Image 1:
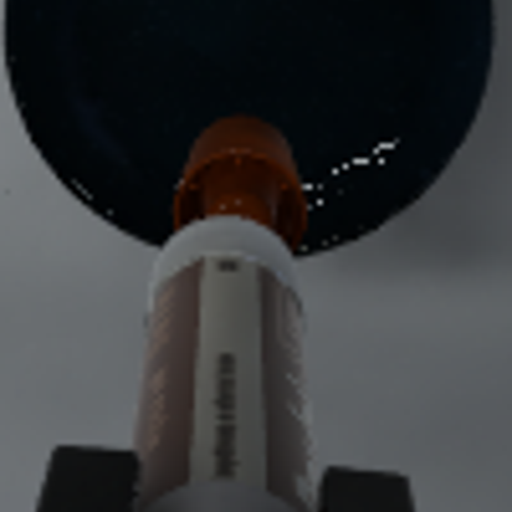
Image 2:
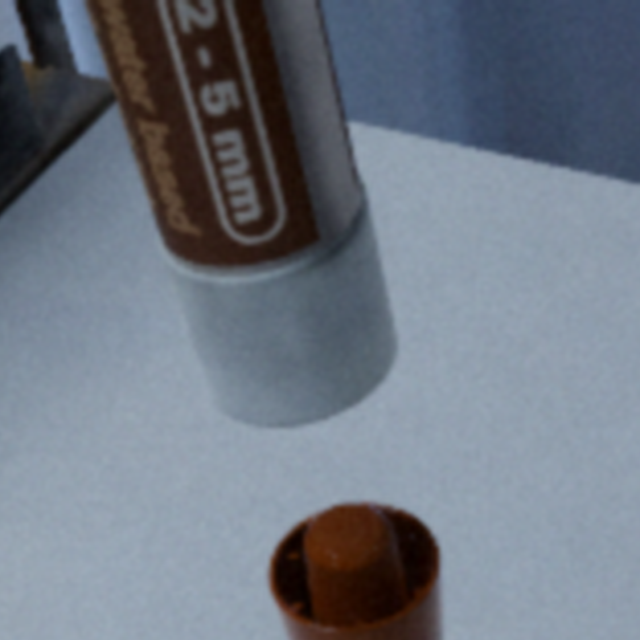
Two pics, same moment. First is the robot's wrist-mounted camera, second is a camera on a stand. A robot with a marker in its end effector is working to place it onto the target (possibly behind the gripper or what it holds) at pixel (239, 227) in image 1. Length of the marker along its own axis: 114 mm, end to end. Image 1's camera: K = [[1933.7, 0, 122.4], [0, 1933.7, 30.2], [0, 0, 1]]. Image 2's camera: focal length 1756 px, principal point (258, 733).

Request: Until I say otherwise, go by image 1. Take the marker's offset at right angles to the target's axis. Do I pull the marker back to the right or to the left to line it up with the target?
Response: right
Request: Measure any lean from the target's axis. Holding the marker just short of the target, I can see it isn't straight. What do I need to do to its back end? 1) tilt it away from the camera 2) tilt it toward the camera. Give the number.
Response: 1
